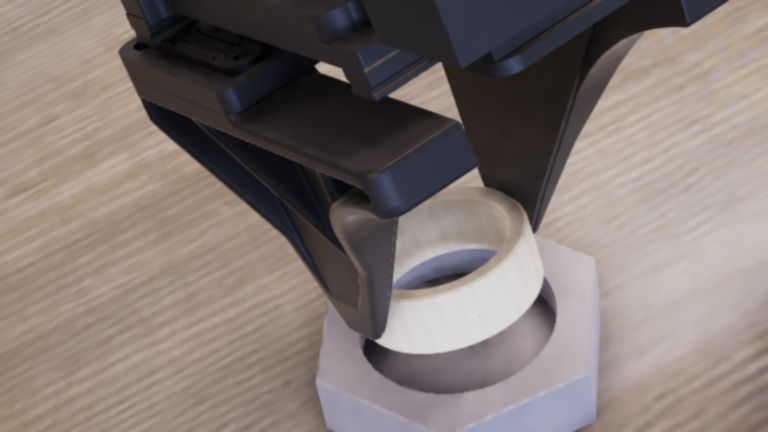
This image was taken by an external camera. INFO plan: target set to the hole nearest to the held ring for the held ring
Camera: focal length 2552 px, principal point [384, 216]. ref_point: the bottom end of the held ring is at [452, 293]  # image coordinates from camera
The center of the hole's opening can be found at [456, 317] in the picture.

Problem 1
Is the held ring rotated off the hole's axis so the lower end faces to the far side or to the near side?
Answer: Near side
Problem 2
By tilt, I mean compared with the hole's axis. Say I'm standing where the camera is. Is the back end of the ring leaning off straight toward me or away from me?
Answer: Away
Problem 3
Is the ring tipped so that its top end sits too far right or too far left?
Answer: left
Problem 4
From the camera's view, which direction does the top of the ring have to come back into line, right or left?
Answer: Right
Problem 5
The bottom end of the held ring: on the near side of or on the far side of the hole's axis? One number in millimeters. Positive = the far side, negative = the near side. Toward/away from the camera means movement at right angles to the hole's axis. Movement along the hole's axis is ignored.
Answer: 0
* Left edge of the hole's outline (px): [357, 336]
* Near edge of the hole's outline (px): [470, 391]
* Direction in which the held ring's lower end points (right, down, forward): [0.28, 0.80, 0.54]
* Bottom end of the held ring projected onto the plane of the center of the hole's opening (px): [456, 317]
